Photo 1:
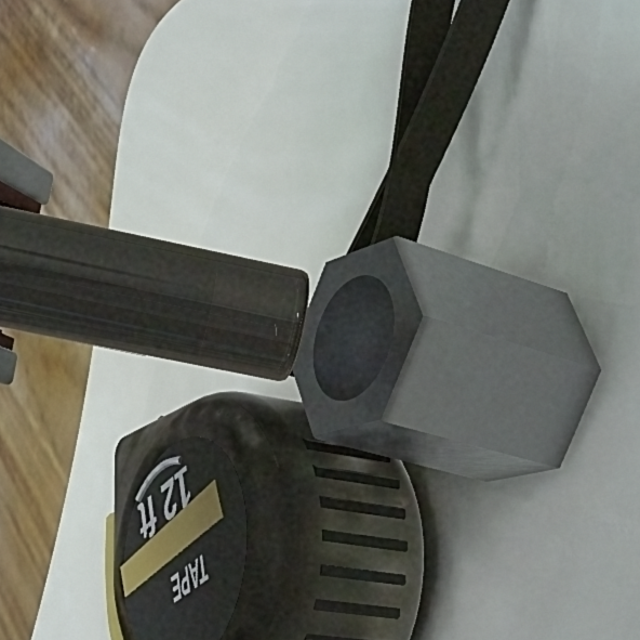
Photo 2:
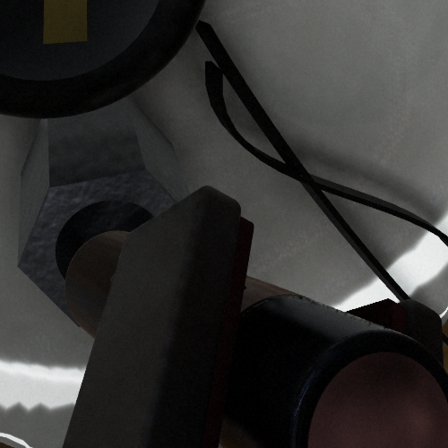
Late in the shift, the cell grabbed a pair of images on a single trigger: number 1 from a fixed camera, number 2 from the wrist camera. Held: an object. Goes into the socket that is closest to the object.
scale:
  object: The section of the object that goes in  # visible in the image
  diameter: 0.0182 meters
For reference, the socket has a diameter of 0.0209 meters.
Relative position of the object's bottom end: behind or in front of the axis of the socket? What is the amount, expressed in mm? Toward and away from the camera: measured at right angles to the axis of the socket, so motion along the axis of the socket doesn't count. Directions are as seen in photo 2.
0.6 mm in front

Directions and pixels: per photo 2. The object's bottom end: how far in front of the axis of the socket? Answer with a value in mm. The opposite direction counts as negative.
0.6

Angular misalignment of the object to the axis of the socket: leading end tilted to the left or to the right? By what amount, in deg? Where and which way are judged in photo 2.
16 degrees left

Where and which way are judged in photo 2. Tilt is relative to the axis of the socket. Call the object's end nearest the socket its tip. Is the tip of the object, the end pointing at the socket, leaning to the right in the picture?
No

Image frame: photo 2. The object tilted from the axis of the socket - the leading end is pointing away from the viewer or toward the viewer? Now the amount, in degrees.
21 degrees away

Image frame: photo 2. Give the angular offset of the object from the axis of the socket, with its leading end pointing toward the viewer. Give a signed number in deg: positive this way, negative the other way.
-21

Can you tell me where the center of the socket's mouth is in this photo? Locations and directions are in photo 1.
(352, 337)

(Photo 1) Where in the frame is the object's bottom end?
(297, 327)

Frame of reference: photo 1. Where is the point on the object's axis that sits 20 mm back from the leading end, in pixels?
(175, 302)

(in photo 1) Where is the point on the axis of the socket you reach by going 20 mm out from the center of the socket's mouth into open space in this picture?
(253, 308)

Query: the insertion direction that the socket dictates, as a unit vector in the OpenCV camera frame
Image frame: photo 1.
[0.83, 0.19, 0.52]

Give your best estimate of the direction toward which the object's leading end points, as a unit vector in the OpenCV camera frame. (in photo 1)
[0.98, 0.19, 0.08]

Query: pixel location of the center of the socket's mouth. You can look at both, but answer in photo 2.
(111, 250)

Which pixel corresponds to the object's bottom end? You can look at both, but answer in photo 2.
(112, 282)

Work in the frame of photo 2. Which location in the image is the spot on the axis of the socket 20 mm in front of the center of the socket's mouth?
(121, 317)

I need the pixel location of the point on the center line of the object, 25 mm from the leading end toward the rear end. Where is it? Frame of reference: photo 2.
(165, 314)

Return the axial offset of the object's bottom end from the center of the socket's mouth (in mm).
11.0

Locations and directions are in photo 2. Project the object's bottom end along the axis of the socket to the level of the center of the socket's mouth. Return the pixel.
(107, 248)

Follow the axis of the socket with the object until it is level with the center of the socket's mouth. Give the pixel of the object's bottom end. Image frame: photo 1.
(351, 342)

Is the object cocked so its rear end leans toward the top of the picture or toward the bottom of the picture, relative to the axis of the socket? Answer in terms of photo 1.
down
